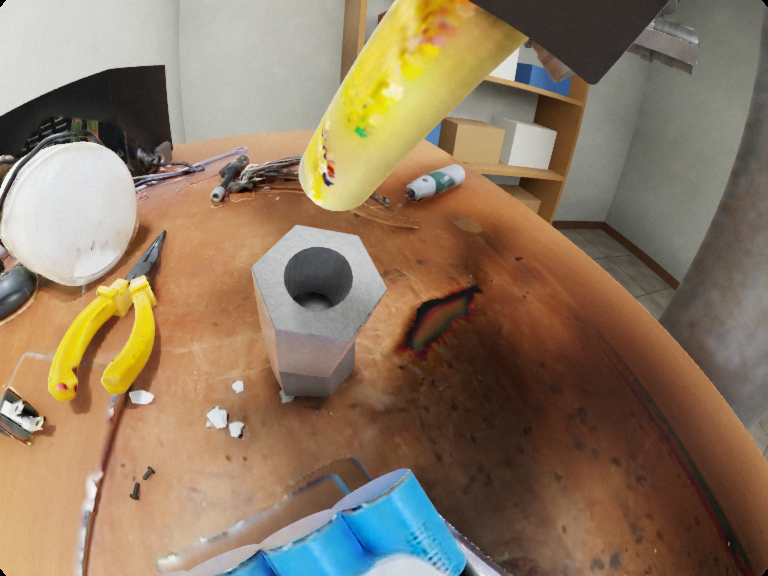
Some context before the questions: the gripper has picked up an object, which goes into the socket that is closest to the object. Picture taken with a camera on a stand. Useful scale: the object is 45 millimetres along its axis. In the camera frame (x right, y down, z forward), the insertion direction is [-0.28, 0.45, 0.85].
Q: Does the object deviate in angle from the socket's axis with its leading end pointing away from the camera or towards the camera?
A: away
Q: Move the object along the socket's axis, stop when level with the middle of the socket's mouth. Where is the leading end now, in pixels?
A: [315, 273]
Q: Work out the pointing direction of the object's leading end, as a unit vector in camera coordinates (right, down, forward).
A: [-0.48, 0.27, 0.83]
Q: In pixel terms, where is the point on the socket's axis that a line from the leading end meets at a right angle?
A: [343, 184]
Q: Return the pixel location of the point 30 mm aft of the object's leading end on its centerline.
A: [438, 46]
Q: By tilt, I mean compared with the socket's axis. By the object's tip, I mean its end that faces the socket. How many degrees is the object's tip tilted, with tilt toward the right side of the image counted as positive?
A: -13.6°
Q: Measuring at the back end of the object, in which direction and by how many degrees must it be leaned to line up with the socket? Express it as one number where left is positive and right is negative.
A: +13.6°
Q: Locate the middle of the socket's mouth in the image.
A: [320, 277]
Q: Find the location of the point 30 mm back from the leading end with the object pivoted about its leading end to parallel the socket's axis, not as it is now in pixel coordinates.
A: [384, 12]
